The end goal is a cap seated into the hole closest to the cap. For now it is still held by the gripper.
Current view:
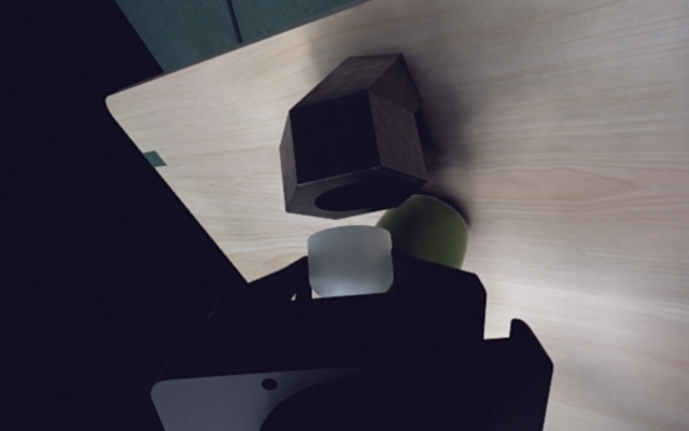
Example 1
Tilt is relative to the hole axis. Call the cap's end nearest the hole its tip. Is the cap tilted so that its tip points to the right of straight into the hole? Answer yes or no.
yes

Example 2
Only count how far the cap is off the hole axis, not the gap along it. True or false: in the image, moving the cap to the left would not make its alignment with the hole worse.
False

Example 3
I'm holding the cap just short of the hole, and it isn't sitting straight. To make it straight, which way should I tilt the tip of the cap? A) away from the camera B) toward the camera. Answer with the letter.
B

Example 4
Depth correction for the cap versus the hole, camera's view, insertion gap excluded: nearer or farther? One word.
farther

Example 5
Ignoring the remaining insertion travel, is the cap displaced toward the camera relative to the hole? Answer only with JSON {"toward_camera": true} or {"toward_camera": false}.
{"toward_camera": true}

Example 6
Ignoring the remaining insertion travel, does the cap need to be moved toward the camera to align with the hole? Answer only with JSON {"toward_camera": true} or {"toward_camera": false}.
{"toward_camera": false}
